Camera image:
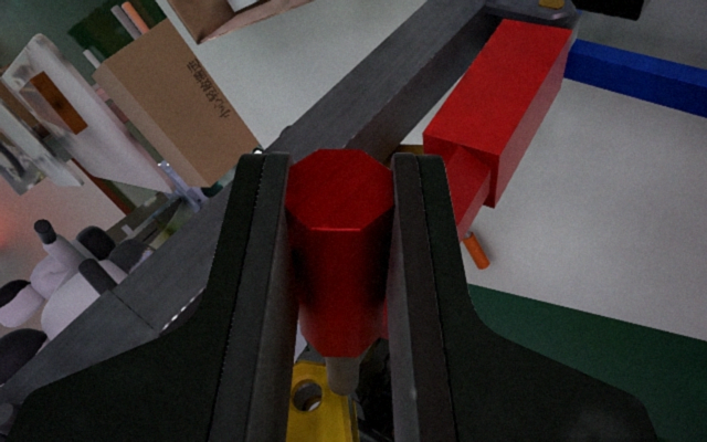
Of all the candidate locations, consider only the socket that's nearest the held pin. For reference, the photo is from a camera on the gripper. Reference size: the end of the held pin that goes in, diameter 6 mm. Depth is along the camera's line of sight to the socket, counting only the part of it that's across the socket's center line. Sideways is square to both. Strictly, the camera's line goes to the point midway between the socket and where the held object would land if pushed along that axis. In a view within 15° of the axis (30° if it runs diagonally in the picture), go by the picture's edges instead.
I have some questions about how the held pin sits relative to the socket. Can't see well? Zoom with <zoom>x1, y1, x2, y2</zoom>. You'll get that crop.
<zoom>270, 272, 440, 442</zoom>
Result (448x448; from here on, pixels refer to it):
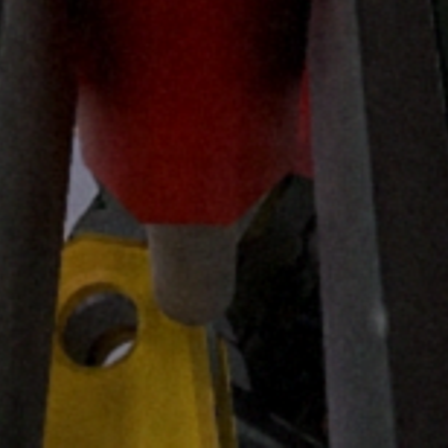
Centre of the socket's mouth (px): [95, 321]
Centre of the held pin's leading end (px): [194, 297]
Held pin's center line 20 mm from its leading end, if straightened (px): [142, 180]
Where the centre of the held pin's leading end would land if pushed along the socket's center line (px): [199, 310]

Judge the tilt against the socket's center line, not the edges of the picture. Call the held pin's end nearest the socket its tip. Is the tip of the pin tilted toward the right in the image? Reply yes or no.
no

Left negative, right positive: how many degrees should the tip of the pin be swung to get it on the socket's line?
8°
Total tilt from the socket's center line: 9°
